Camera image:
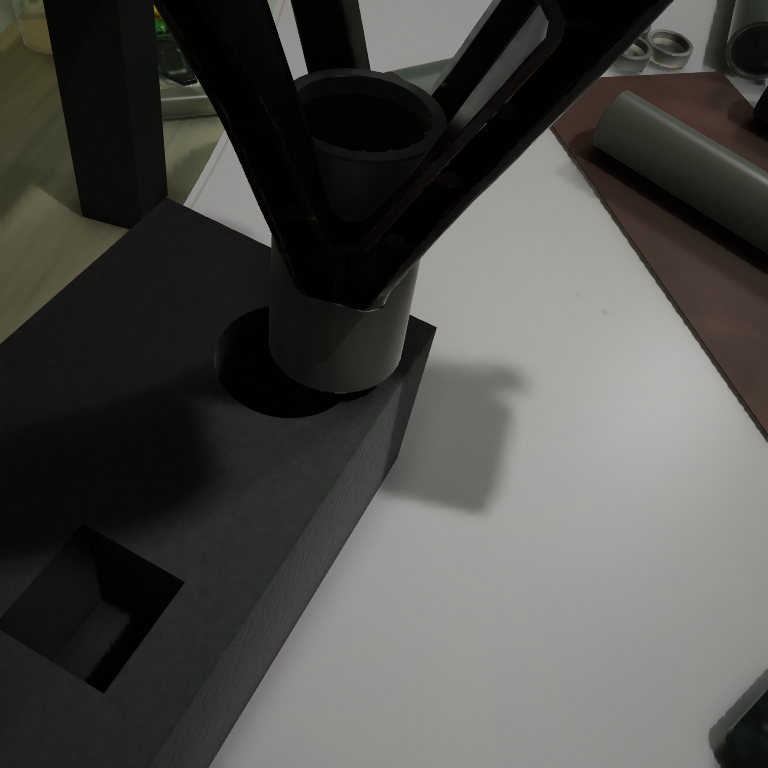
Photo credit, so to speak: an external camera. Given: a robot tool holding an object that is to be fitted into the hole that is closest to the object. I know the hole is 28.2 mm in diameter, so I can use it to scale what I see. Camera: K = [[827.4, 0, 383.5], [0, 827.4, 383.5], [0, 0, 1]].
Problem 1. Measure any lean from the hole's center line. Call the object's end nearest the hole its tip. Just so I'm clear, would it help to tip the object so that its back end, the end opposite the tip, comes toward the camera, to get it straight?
Yes

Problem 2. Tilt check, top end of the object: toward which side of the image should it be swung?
Right

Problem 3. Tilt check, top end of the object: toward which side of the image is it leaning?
Left

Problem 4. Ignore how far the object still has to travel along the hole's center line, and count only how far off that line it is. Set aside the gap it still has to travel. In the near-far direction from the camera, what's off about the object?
It's too far from the camera.

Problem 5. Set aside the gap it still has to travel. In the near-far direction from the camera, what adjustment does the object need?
Move it nearer the camera.

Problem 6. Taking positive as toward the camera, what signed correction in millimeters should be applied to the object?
+2.4 mm

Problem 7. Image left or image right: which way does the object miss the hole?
Image right
